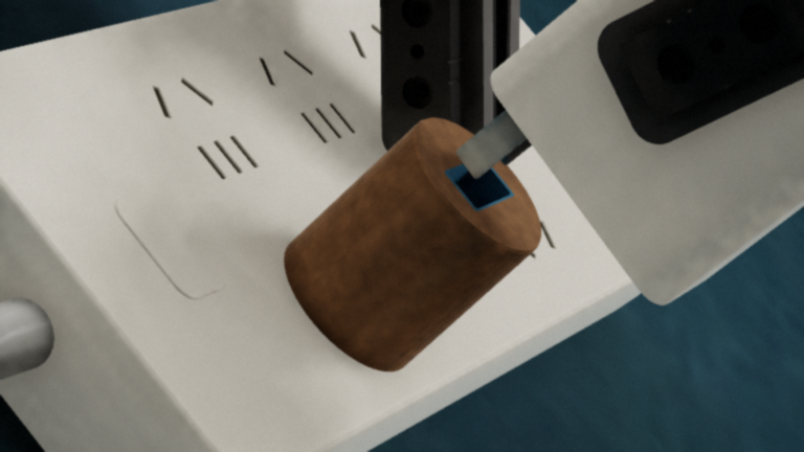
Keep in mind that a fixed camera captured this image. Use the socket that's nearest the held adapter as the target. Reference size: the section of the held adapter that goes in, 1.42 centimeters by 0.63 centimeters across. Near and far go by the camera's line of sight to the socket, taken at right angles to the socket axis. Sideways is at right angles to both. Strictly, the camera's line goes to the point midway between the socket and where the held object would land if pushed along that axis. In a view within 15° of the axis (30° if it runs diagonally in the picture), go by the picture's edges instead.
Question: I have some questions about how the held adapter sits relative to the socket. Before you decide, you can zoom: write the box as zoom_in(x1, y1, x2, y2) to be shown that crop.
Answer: zoom_in(390, 0, 710, 320)
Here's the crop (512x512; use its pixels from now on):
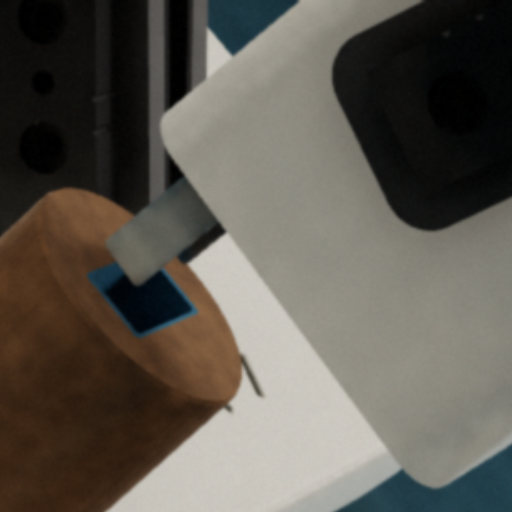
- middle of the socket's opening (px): (143, 293)
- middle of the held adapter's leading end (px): (144, 254)
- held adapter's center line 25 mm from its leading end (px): (304, 123)
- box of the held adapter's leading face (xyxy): [100, 219, 187, 289]
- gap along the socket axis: 4.6 mm
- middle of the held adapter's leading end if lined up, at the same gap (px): (170, 268)
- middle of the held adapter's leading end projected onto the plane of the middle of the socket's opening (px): (116, 279)
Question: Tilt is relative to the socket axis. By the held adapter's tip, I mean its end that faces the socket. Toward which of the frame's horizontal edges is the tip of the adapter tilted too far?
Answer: Toward the top edge
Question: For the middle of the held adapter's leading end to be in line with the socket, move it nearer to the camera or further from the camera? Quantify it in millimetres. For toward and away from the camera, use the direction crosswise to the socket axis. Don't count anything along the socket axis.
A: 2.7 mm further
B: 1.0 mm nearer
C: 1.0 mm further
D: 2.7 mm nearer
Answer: A
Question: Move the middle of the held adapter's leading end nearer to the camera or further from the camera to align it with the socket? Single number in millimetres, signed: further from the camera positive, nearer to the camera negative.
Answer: +2.7
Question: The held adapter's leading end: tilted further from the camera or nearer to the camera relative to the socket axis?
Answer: further
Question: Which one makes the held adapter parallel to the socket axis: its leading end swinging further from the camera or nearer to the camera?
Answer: nearer
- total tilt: 5°
